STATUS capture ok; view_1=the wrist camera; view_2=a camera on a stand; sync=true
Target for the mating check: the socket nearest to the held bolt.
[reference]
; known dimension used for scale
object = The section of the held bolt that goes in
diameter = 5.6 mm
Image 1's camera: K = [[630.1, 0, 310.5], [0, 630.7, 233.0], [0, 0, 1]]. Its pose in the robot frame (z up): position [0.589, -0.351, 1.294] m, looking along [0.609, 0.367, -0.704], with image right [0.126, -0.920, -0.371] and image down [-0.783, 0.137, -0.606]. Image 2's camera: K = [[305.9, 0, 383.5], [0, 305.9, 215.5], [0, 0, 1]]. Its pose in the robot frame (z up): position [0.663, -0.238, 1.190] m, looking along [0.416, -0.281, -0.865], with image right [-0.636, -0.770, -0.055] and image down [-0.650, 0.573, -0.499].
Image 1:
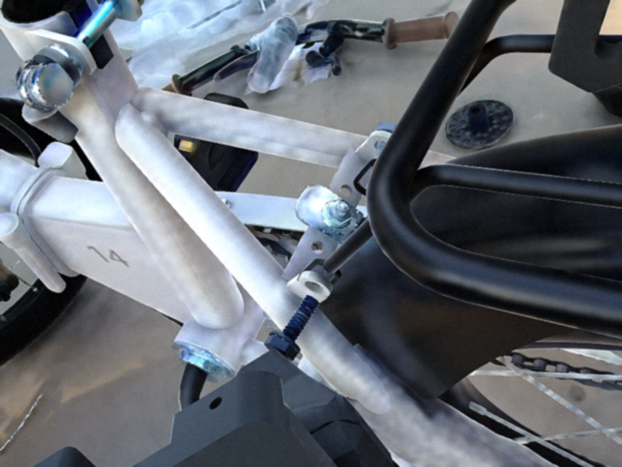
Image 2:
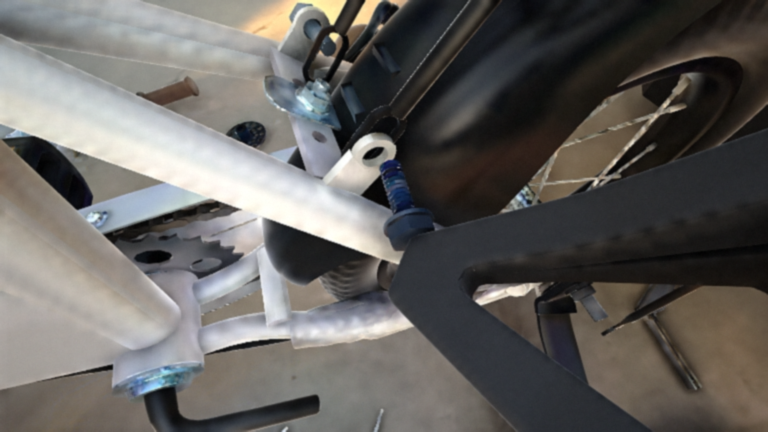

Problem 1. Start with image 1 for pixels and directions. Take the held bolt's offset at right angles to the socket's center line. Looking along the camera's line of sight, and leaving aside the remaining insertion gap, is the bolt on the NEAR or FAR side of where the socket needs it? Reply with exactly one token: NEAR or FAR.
NEAR

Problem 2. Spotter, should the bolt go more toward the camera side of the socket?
No

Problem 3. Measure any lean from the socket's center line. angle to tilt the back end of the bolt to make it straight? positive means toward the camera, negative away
+5°

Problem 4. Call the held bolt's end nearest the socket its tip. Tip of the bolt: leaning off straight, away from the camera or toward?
Toward

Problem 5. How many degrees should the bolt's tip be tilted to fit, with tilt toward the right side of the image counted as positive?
-7°

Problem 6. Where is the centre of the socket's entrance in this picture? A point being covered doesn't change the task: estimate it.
(314, 287)

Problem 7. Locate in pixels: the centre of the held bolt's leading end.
(312, 300)

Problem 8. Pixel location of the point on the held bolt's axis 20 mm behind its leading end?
(280, 348)

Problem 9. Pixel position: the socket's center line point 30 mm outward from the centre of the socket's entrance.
(276, 362)

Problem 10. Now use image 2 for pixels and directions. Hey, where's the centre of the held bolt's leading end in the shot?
(390, 167)

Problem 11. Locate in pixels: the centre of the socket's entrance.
(375, 157)

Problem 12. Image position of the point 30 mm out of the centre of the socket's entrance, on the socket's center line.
(423, 252)

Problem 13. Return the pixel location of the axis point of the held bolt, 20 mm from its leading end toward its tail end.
(411, 233)

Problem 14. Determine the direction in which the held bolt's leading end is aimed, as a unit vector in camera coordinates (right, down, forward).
[-0.23, -0.83, 0.51]

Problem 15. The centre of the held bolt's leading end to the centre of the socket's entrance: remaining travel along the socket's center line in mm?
5 mm

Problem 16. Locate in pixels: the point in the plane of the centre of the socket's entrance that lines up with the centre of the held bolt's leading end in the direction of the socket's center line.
(382, 153)

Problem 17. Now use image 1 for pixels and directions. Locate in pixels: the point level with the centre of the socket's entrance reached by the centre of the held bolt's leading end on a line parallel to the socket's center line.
(318, 287)
